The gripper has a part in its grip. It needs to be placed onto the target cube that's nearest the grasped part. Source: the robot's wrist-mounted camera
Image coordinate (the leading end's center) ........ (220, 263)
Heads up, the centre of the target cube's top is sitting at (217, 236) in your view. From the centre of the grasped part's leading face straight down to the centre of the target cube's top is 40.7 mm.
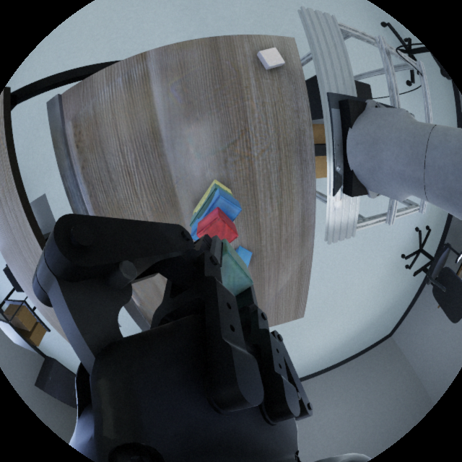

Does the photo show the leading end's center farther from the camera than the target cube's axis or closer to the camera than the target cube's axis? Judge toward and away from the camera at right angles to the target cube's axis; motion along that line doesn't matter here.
Farther
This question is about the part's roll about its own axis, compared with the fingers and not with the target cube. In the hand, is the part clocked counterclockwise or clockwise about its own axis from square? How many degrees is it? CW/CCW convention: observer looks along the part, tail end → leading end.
1° clockwise
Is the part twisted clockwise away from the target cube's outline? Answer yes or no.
Yes
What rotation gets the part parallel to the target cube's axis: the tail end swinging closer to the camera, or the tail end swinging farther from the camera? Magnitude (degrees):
11° farther
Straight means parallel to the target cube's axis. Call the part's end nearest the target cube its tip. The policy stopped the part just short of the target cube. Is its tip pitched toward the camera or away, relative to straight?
Its tip is pitched away from the camera.
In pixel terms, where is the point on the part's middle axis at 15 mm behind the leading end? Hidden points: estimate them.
(221, 272)
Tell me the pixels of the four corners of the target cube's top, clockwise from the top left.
(196, 235), (219, 216), (239, 236), (216, 254)
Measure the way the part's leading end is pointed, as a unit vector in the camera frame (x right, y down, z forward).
[-0.10, -0.26, 0.96]
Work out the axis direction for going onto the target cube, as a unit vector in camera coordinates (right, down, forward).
[-0.12, -0.44, 0.89]
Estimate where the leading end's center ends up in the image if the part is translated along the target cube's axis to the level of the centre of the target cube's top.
(217, 237)
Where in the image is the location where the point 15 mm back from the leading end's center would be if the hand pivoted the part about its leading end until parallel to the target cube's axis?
(221, 275)
